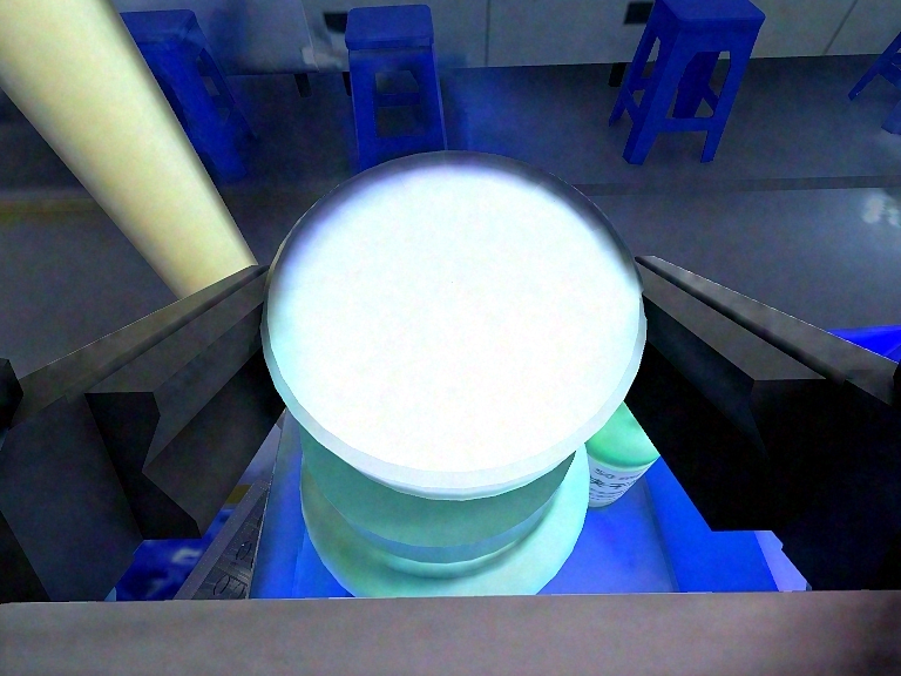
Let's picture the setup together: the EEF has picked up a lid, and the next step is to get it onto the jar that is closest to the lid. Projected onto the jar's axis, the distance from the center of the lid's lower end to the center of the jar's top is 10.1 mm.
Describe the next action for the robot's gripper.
Swing the lid's tail end 10.5° to the far side, pivoting on its leading end. Move the lid 3.6 mm left and 9.2 mm to the near side. Then guide it straight on.
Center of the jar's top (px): [440, 395]
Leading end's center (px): [453, 333]
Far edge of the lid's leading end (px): [445, 210]
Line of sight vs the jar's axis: 28.6°
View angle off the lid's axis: 26.0°
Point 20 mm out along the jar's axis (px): [435, 342]
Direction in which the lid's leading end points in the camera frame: [0.02, 0.43, 0.90]
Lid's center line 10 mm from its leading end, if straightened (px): [452, 302]
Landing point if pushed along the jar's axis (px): [454, 359]
